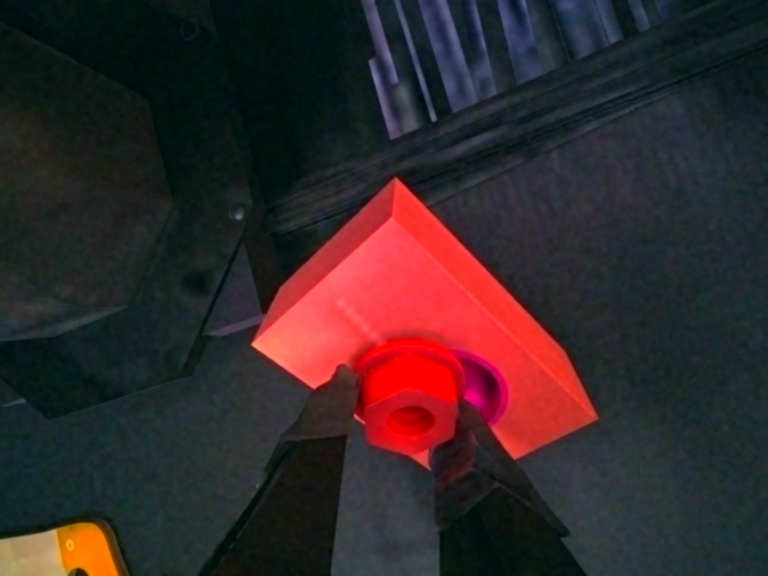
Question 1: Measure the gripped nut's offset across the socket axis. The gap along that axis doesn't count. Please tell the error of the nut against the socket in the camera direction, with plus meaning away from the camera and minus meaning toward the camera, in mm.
-13.1 mm
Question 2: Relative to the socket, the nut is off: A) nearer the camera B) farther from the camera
A
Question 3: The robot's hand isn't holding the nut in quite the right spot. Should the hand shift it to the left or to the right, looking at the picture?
It should shift it to the right.
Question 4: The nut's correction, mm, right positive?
10.1 mm
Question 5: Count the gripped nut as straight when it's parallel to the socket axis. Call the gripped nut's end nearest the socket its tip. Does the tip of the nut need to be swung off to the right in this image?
Yes.
